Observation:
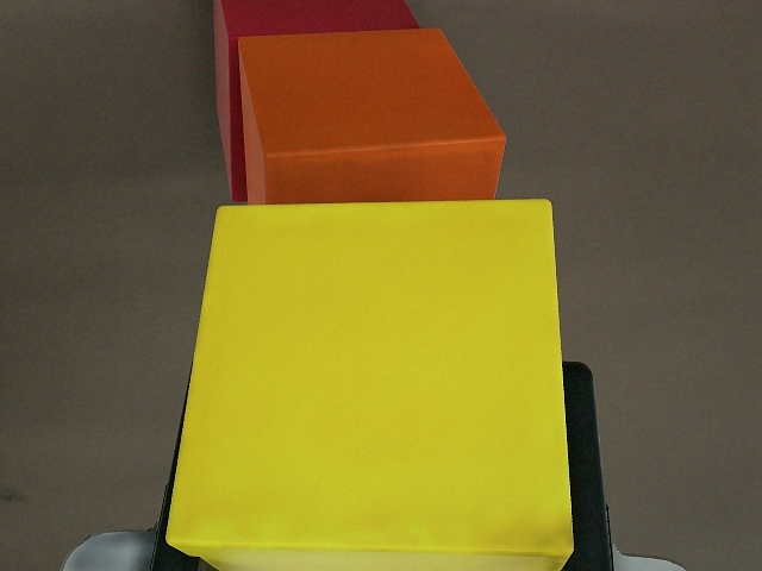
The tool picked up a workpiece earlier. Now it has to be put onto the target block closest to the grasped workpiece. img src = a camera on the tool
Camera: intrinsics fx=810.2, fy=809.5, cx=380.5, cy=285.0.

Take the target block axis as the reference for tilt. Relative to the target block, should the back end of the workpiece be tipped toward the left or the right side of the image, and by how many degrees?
Toward the right side, 19 degrees
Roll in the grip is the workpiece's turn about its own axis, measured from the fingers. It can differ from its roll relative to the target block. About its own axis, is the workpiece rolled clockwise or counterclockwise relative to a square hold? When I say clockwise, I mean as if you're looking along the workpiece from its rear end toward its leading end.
Counterclockwise
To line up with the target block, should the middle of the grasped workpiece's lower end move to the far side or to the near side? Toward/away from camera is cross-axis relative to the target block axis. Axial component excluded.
Far side
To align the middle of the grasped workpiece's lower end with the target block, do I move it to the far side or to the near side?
Far side
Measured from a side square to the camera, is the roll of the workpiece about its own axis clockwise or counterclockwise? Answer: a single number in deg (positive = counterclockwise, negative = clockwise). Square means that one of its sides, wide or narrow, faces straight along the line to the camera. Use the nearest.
6
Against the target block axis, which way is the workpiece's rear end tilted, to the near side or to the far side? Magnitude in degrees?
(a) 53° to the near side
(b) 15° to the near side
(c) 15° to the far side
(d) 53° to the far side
c
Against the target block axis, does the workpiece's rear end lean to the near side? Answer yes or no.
No
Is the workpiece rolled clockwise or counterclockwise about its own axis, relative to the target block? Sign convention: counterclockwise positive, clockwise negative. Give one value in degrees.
11
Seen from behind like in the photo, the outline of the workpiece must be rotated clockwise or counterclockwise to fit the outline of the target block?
clockwise
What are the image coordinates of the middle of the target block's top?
[382, 242]
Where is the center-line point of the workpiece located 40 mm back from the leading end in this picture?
[385, 516]
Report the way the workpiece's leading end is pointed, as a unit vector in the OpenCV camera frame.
[0.04, -0.89, 0.45]
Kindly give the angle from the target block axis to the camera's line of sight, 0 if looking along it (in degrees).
43°
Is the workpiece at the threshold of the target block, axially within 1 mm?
No
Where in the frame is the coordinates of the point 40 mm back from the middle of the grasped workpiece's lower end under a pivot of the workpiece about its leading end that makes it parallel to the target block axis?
[463, 474]
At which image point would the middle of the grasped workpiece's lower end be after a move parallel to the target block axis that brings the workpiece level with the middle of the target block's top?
[356, 170]
